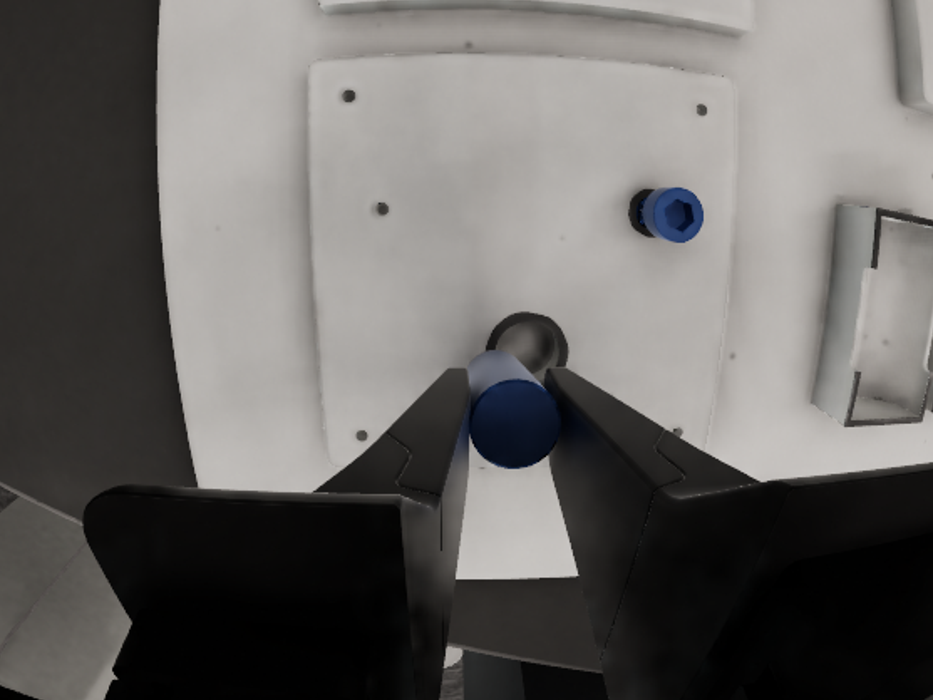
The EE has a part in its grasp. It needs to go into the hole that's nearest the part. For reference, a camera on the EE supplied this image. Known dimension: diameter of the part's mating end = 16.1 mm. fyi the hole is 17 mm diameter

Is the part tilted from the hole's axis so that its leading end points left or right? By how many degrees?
3° left
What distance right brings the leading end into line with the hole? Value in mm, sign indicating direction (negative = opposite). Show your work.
Leading end at (494, 380), hole at (527, 353)
Gap along the axis ≈ 2.2 mm
Pushed straight in, it lands at (494, 377)
Its miss has a component of 39.4 px left
Scale that way ≈ 3.81 px/mm
Offset = 39.4 / 3.81 = 10.3 mm
=> 10.3
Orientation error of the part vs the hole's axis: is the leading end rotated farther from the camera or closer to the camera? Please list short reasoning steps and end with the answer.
Leading end at (494, 380)
50 mm back along its center line: (515, 424)
If it were straight, that would be at (514, 470)
The difference has a component of 41.8 px closer to the camera
At about 5.15 px/mm, that's 41.8 / 5.15 = 8.1 mm
Its tail end leans asin(8.1 / 50) = 9° that way, so its leading end points farther from the camera
=> Farther
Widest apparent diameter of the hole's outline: 65 px
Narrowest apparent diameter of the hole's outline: 62 px
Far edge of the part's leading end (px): (504, 408)
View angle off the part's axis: 10°
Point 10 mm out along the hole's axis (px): (532, 365)
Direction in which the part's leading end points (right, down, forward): [0.01, -0.15, 0.99]
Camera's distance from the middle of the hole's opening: 14.5 cm
